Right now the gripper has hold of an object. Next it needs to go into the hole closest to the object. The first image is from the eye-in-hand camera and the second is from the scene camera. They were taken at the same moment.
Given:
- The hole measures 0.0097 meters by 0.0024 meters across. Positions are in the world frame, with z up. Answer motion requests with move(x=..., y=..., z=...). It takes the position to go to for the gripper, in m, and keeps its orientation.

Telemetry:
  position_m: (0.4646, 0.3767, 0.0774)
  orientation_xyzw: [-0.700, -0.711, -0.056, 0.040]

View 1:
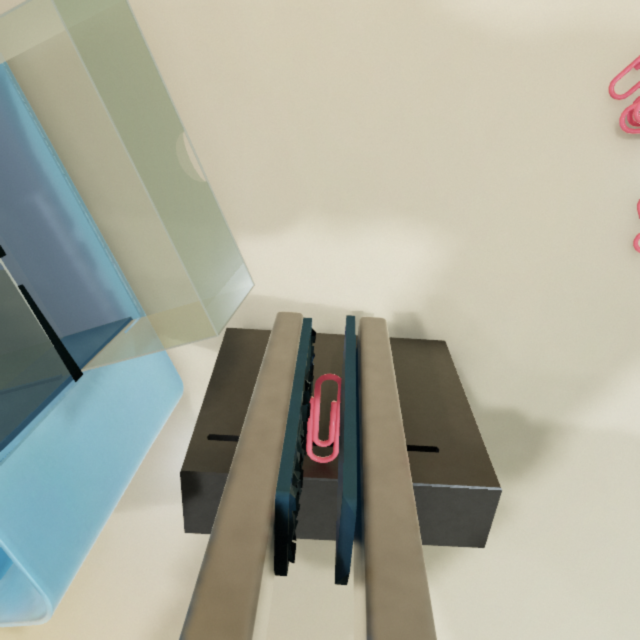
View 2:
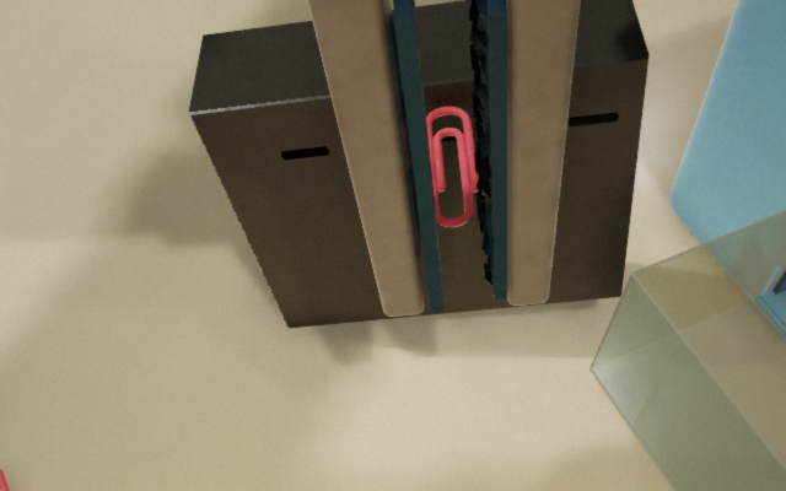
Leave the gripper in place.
move(x=0.4646, y=0.3767, z=0.0774)
